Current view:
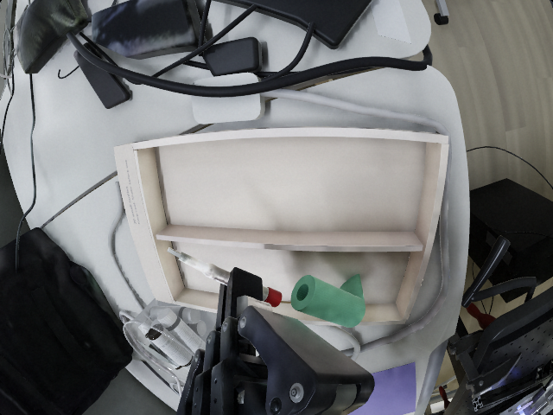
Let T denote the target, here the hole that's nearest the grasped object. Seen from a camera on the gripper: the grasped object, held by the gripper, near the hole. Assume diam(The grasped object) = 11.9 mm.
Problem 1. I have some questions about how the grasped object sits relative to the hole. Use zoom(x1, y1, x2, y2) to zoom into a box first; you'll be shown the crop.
zoom(220, 250, 320, 350)
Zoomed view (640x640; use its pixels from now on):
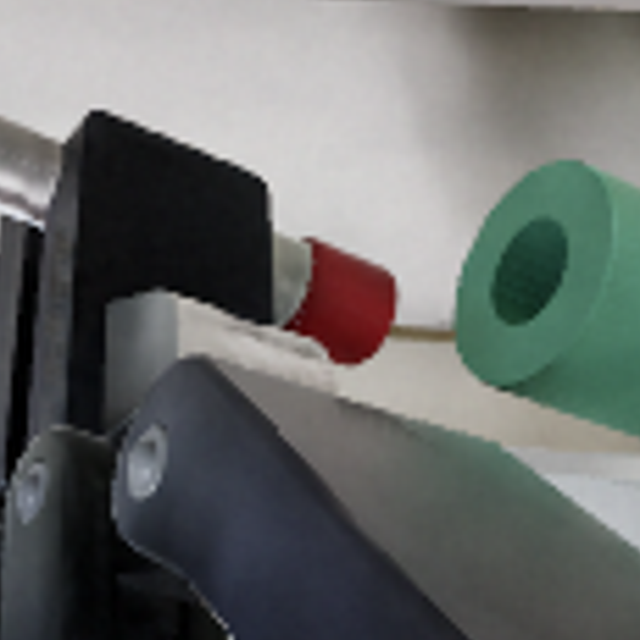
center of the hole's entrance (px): (528, 271)
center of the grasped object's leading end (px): (376, 321)
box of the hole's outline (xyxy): [491, 217, 568, 325]
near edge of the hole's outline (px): (561, 281)
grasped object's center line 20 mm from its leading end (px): (217, 257)
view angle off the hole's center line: 56°
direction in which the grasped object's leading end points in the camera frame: [0.82, 0.48, 0.32]
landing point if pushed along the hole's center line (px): (475, 359)
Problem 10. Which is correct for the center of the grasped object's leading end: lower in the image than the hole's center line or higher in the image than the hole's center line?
lower
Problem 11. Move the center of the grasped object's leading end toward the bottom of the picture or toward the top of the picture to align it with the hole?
up
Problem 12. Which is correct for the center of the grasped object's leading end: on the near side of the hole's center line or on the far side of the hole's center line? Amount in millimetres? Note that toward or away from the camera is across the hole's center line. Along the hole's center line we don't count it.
far side, 2.9 mm
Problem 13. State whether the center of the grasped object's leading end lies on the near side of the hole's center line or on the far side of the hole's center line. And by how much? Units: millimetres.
far side, 2.9 mm
